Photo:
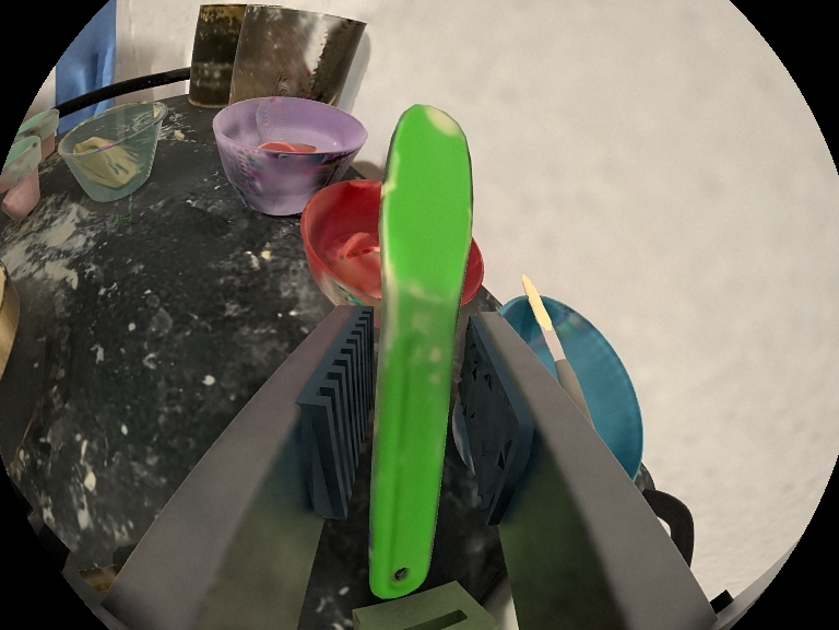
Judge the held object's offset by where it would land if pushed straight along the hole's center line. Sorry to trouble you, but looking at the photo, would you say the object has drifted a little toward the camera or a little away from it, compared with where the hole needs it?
away
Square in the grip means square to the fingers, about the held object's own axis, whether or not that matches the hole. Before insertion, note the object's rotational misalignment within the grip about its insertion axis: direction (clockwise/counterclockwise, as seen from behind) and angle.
Counterclockwise, 33°
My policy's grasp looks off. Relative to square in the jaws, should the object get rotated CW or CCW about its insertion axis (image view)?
CW
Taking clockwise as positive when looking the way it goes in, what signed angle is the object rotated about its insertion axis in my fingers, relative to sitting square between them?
-33°
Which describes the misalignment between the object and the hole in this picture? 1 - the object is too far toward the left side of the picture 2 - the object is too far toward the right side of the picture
1
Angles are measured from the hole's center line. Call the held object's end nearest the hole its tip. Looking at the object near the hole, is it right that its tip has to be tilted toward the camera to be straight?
No
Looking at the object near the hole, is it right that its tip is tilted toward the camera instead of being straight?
Yes
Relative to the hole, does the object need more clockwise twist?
Yes.
